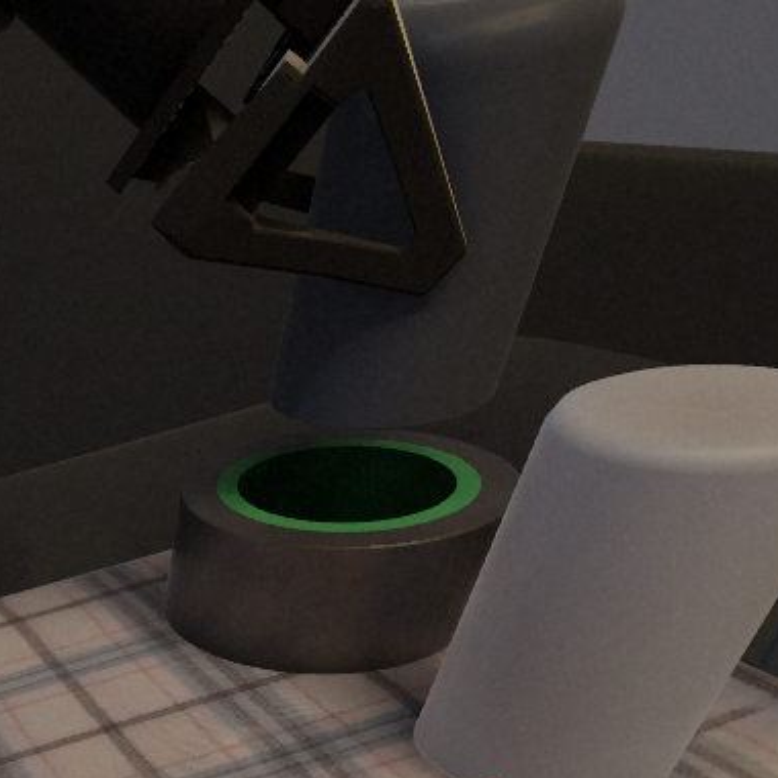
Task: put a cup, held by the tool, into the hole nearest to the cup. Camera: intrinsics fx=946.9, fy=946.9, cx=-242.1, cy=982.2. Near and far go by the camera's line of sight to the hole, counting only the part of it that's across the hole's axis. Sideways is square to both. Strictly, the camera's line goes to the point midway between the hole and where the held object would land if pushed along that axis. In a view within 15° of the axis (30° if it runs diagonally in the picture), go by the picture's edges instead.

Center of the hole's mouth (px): (343, 482)
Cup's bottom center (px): (377, 391)
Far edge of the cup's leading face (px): (386, 357)
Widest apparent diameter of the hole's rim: 220 px
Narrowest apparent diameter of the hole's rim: 77 px
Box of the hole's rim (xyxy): [237, 445, 457, 523]
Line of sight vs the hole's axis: 69.3°
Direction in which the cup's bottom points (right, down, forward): [0.16, 0.67, 0.73]
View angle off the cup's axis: 71.9°
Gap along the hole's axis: 30.8 mm
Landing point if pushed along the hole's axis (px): (352, 480)
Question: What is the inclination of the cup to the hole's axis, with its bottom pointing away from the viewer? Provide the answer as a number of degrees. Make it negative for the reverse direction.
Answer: +1.1
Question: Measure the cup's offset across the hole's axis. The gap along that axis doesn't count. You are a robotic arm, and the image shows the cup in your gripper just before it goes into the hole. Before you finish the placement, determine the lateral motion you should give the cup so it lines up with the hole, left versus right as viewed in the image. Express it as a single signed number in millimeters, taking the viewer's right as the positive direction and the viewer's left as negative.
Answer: -3.1 mm
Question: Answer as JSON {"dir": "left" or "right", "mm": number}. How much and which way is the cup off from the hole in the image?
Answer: {"dir": "right", "mm": 3.1}
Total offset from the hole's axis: 3.4 mm
